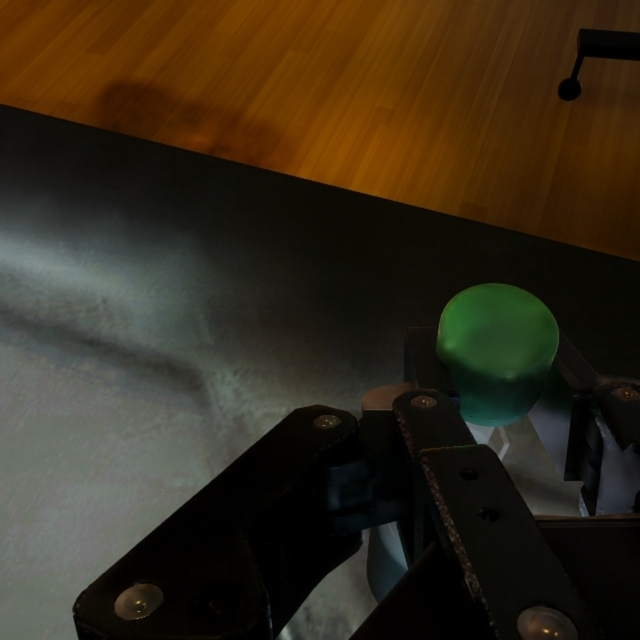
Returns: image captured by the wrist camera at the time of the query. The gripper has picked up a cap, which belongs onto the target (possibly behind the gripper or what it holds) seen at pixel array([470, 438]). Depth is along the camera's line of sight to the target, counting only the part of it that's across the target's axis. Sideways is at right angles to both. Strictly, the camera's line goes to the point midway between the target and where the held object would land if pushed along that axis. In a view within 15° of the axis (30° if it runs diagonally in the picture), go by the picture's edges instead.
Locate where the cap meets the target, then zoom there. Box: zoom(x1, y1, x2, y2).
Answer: zoom(370, 280, 620, 530)
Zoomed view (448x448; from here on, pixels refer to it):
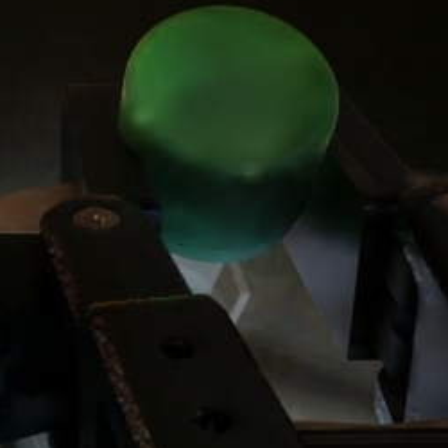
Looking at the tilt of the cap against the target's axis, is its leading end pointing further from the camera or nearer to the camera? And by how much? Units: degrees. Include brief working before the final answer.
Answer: If it were straight, the cap would be seen about 31° from end-on
It's seen about 32° from end-on
Its back end leans 32 - 31 = 1° further from the camera, so its leading end points nearer to the camera
Answer: nearer, 1°
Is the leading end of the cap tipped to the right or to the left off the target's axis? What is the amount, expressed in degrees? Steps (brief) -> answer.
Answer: Leading end at (206, 180)
20 mm back along its center line: (228, 95)
If it were straight, that would be at (237, 101)
The difference has a component of 9.8 px to the left
At about 8.59 px/mm, that's 9.8 / 8.59 = 1.1 mm
Its back end leans asin(1.1 / 20) = 3° that way, so its leading end points to the right
Answer: right, 3°
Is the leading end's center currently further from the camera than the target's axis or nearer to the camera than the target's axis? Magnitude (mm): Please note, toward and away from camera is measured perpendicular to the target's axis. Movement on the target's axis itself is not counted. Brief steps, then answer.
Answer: Leading end at (206, 180), target at (180, 283)
Gap along the axis ≈ 26.1 mm
Pushed straight on, it lands at (175, 261)
Its miss has a component of 18.3 px further from the camera
Scale that way ≈ 5.92 px/mm
Offset = 18.3 / 5.92 = 3.1 mm
Answer: further, 3.1 mm
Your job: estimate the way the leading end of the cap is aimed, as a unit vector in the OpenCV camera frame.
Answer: [0.07, 0.59, 0.81]
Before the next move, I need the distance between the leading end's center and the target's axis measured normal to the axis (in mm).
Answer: 3.6 mm
